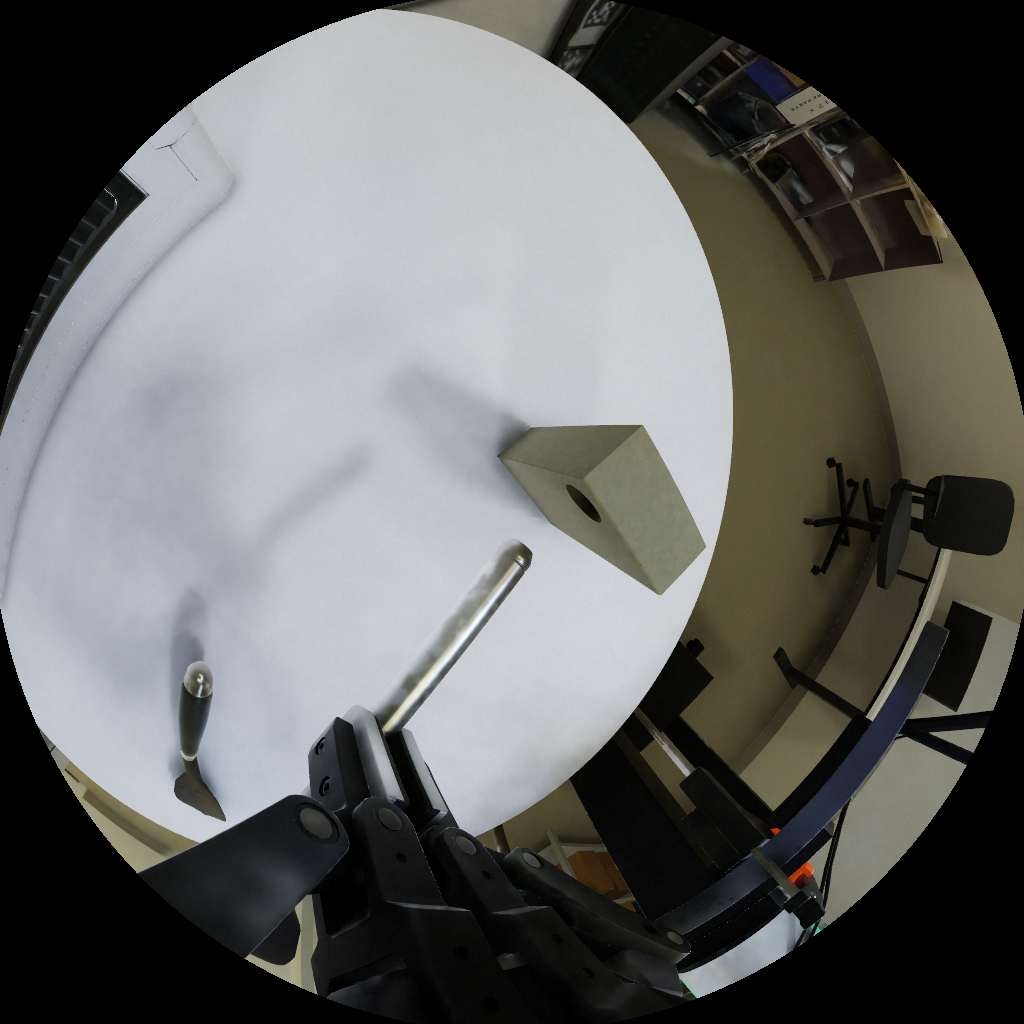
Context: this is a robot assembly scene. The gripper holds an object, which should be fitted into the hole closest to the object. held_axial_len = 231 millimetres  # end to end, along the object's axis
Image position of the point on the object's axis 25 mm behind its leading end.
(473, 611)
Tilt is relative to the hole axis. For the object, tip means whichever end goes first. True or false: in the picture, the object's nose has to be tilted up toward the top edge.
False
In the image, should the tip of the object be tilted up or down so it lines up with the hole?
down
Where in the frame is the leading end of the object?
(523, 544)
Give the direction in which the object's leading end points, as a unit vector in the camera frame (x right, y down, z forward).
[0.57, -0.74, 0.36]
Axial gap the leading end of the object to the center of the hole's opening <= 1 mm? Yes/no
no
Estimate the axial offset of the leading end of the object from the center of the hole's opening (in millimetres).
21.7
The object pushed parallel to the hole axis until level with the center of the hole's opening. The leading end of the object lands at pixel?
(576, 496)
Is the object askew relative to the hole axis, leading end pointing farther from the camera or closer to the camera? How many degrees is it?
16 degrees farther
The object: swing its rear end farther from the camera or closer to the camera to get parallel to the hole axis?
farther
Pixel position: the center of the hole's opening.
(583, 503)
